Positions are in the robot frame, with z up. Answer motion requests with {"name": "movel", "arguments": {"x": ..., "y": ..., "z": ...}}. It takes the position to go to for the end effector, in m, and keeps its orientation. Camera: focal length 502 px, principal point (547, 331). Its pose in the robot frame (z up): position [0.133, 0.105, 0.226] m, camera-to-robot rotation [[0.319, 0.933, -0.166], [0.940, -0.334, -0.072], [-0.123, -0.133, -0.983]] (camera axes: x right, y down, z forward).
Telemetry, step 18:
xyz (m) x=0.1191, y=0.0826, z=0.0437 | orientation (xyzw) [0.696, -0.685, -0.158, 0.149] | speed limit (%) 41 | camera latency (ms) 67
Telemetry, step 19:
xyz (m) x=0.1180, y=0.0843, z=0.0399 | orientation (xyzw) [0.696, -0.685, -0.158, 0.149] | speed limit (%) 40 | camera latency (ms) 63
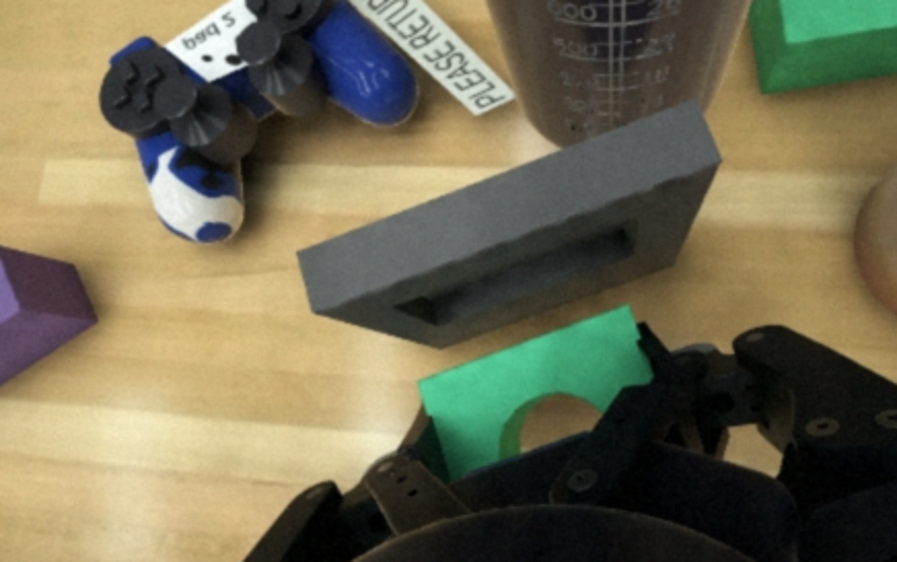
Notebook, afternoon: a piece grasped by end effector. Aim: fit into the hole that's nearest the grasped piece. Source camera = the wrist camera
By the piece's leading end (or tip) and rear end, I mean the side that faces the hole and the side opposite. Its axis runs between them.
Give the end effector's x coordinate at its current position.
0.1180
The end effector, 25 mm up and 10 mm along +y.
{"name": "movel", "arguments": {"x": 0.1180, "y": 0.0943, "z": 0.0649}}
